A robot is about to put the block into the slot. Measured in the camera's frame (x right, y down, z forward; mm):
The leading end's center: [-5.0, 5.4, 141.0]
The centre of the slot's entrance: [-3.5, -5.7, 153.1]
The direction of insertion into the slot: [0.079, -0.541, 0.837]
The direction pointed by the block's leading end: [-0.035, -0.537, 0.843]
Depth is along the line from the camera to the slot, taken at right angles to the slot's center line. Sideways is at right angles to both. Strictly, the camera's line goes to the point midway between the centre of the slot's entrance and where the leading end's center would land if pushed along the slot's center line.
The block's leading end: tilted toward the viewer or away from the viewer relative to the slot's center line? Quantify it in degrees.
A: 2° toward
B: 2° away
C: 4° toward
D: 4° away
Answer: B
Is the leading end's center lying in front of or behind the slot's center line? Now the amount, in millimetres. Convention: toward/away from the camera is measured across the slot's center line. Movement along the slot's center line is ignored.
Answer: 2.7 mm behind
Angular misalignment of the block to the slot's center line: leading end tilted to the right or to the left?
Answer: left
